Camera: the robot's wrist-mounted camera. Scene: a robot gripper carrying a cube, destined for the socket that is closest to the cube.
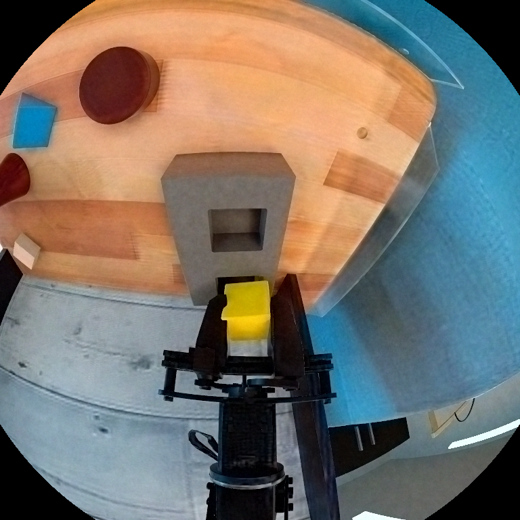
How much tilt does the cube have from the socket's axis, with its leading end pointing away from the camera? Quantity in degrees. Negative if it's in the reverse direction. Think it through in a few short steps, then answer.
If it were straight, the cube would be seen about 57° from end-on
It's seen about 50° from end-on
Its back end leans 57 - 50 = 7° toward the camera, so its leading end points away from the camera
Final answer: 7
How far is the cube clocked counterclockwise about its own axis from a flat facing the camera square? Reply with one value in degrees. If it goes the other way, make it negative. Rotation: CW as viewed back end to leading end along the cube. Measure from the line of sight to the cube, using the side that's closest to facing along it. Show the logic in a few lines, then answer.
Across its leading end, its midline runs from [229, 297] to [269, 293]
Square to the camera, that would run from [228, 294] to [269, 295]
So it's rolled about 9° counterclockwise
Final answer: 9
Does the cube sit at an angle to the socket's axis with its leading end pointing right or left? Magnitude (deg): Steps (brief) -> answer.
Leading end at [249, 295]
20 mm back along its center line: [248, 319]
If it were straight, that would be at [252, 321]
The difference has a component of 3.2 px left
At about 1.56 px/mm, that's 3.2 / 1.56 = 2.1 mm
Its back end leans asin(2.1 / 20) = 6° that way, so its leading end points right
Final answer: 6 degrees right
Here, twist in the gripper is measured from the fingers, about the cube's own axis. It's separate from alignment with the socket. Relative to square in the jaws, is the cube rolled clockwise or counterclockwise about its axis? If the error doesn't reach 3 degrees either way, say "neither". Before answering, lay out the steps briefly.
Across its leading end, its midline runs from [229, 297] to [269, 293]
Square in the fingers, that would run from [228, 295] to [269, 295]
So it's rolled about 9° counterclockwise
Final answer: counterclockwise
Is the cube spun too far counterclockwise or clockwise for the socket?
Counterclockwise
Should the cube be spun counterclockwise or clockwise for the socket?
Clockwise
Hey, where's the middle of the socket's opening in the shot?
[237, 289]
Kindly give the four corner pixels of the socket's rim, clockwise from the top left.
[215, 277], [259, 275], [256, 299], [218, 301]
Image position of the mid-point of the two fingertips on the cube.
[249, 302]
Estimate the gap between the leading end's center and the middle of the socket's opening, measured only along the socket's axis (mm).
5.5
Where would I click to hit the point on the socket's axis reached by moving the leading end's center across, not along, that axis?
[237, 295]
